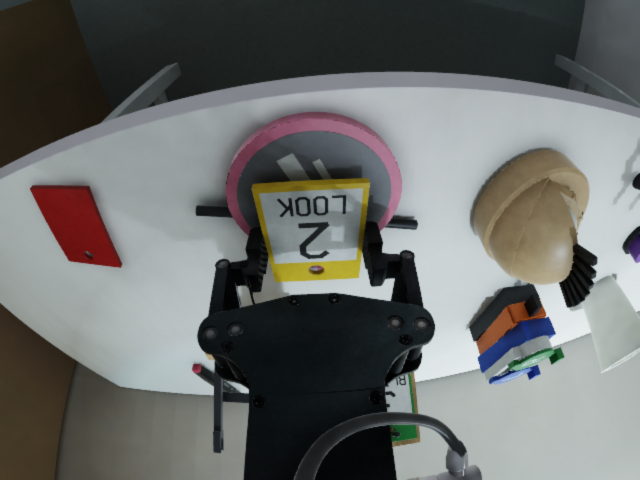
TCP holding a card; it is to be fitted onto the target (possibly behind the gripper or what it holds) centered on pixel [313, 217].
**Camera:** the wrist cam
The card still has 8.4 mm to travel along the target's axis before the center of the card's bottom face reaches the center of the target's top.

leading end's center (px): [314, 235]
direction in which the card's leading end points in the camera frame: [-0.04, -0.75, 0.66]
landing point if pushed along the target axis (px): [313, 225]
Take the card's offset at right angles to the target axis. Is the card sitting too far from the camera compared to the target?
Yes
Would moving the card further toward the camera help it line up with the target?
Yes
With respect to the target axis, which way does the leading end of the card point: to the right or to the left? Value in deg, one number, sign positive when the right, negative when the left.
1
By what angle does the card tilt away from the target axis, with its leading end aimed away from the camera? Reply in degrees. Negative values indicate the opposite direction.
-1
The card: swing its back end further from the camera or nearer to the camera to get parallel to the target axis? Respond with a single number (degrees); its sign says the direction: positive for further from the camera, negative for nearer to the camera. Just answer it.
-1
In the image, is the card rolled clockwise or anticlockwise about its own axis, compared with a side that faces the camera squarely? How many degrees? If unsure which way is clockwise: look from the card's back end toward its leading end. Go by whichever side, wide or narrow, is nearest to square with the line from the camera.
1 deg anticlockwise
